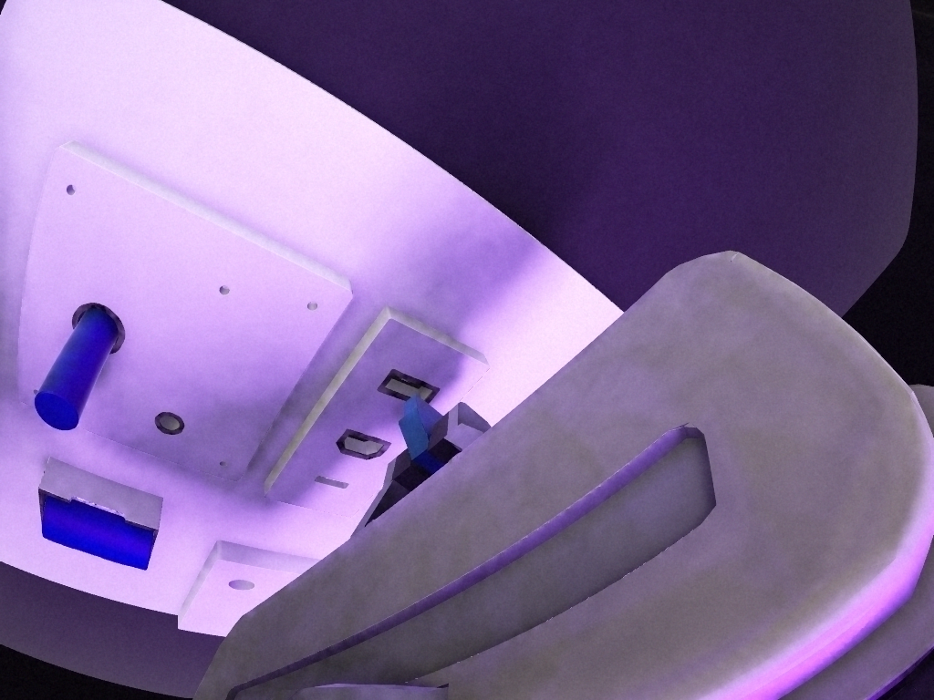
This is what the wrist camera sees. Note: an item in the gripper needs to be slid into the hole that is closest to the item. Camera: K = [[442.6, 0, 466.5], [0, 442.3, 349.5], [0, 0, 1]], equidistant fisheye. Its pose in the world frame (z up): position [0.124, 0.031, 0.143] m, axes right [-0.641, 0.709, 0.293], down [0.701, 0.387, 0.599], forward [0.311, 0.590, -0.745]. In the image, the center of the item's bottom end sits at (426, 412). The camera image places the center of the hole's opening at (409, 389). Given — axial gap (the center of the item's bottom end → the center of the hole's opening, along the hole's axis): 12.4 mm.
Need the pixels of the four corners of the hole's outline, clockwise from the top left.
(394, 375), (433, 391), (423, 403), (384, 388)
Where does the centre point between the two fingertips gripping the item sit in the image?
(440, 442)
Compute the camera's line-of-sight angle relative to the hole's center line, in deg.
44°
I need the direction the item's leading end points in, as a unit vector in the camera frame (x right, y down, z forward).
[-0.13, -0.48, 0.87]
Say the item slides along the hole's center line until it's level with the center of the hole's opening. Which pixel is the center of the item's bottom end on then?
(419, 390)
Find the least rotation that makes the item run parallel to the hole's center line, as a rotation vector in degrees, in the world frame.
[-13, 1, 0]
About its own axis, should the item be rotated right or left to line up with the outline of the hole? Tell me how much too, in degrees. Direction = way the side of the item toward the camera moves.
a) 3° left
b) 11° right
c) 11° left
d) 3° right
c
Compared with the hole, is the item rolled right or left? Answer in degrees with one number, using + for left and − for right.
-11
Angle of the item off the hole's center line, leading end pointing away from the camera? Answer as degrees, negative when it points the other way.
11
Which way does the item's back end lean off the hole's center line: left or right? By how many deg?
left, 8°
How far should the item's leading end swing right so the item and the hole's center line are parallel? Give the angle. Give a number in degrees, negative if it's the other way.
-8
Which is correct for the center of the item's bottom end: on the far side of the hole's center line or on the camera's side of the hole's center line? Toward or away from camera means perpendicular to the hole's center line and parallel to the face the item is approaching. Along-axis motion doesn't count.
far side
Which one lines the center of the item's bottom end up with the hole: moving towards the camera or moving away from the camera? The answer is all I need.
towards
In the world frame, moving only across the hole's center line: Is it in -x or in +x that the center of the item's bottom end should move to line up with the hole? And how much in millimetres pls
+x, 1.4 mm
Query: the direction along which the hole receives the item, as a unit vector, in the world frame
[0.00, 0.00, -1.00]
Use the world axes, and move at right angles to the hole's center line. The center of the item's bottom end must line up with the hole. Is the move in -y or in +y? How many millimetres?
-y, 4.3 mm
